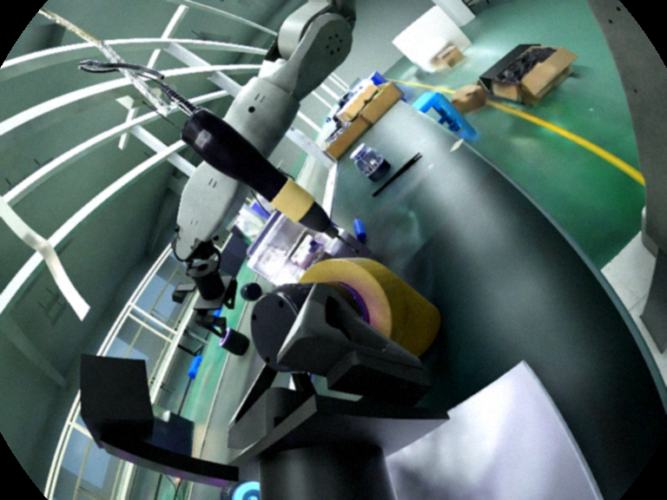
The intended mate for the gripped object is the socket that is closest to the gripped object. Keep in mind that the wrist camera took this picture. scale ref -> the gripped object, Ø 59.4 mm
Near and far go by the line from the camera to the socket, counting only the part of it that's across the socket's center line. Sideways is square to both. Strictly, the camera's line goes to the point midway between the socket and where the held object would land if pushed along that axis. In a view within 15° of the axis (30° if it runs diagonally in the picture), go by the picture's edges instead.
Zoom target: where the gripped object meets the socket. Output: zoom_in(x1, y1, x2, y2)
zoom_in(240, 220, 400, 380)
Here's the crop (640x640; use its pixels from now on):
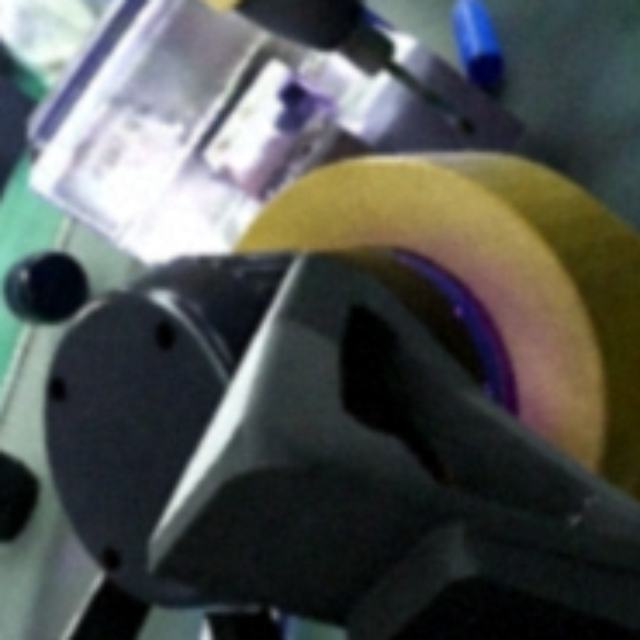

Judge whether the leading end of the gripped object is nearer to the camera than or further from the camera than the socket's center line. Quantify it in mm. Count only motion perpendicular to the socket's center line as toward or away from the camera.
Nearer, 1 mm

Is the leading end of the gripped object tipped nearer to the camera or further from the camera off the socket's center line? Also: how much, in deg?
Nearer, 1°

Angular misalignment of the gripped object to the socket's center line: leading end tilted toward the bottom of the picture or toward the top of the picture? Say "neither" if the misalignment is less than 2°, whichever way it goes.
Down
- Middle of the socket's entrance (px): (382, 393)
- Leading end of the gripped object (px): (380, 391)
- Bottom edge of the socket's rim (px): (438, 530)
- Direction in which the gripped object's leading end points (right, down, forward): [0.58, 0.05, 0.81]
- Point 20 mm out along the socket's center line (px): (323, 416)
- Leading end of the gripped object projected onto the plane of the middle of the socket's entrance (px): (386, 388)
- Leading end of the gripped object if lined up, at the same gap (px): (376, 395)
